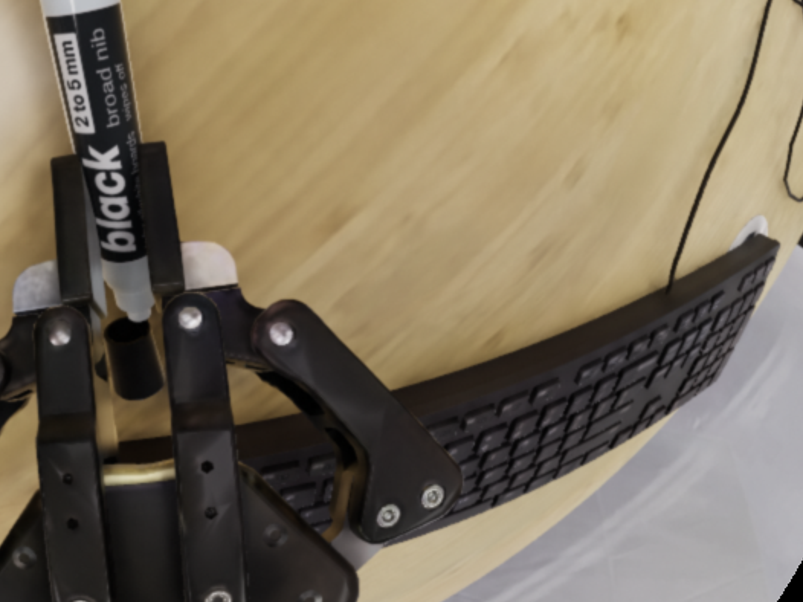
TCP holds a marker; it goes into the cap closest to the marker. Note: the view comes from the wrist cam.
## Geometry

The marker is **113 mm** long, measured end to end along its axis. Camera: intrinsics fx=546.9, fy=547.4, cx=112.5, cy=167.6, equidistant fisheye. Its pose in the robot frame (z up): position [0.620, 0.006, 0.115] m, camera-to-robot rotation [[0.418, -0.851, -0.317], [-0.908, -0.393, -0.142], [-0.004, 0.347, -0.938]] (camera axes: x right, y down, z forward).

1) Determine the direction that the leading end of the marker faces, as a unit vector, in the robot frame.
[-0.82, -0.56, -0.08]
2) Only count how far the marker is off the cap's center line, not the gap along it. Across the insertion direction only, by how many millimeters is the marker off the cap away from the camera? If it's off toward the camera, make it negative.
-10 mm
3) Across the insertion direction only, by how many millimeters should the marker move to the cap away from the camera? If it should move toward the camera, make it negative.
+10 mm
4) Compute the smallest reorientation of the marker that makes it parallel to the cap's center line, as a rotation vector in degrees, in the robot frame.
[-3, 4, 1]
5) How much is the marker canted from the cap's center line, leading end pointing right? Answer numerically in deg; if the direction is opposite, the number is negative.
-1
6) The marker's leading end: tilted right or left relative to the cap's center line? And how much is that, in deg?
left, 1°
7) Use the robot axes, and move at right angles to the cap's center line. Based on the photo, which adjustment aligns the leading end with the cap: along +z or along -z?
-z
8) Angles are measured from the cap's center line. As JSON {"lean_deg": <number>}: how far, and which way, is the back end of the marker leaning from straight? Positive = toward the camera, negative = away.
{"lean_deg": 5}
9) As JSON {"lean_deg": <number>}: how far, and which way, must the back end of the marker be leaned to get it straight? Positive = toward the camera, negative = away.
{"lean_deg": -5}
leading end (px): (143, 332)
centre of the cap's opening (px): (126, 329)
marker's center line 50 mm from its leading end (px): (116, 188)
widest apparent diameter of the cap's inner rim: 40 px
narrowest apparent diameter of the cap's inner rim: 24 px
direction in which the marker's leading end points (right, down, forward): [0.17, 0.89, 0.42]
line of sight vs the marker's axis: 48°
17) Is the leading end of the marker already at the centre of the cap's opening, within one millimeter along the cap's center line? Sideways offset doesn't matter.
no
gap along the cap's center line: 5 mm
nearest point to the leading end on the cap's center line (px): (124, 318)
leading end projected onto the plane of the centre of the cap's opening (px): (145, 344)
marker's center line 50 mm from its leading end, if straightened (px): (111, 182)
